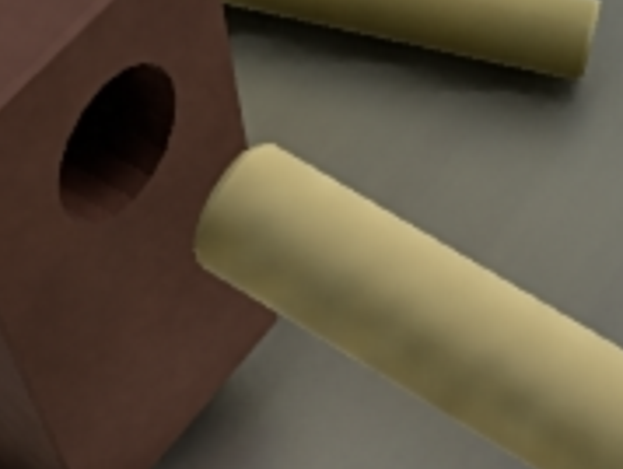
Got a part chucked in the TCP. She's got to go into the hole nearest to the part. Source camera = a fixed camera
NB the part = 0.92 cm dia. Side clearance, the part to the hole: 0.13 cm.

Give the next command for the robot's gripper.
Tilt the part's back end 8° towards the camera, pivoting on its leading end. Shift the part 1.5 mm towards the camera. Then push it straight in.
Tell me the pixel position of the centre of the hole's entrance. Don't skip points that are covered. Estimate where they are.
x=119, y=145
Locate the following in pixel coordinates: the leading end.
x=230, y=201
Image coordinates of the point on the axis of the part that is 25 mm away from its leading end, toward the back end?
x=560, y=398
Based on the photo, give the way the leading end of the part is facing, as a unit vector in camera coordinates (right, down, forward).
[-0.84, -0.51, 0.18]
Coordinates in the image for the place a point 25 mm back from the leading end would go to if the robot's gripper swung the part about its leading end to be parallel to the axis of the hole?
x=557, y=383
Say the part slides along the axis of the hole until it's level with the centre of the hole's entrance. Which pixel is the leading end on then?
x=131, y=146
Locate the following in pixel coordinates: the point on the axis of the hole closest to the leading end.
x=219, y=201
